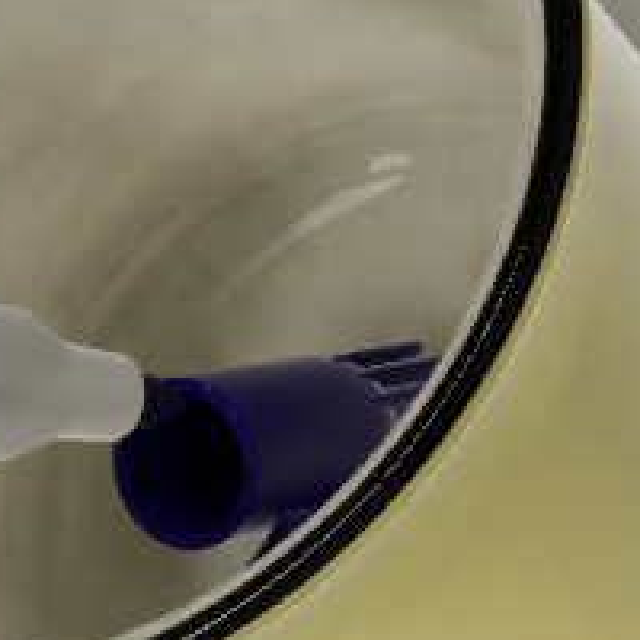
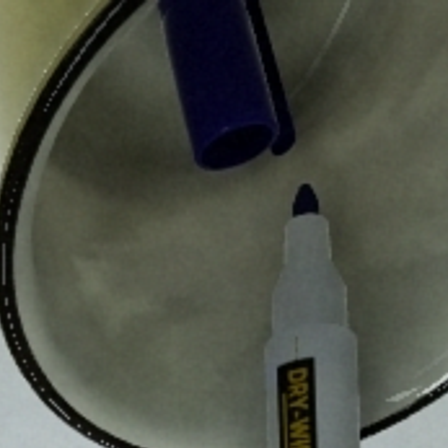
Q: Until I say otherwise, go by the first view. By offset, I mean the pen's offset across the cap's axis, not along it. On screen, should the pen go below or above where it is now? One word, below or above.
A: below
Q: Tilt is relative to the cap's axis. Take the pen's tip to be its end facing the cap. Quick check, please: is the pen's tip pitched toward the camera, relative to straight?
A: Yes
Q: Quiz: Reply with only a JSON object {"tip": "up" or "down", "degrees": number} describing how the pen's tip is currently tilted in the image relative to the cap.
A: {"tip": "down", "degrees": 13.5}
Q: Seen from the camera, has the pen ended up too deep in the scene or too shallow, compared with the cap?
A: Too shallow
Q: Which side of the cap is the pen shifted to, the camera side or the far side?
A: The camera side, 10.6 mm.
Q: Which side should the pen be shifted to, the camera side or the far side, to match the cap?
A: The far side, 10.6 mm.
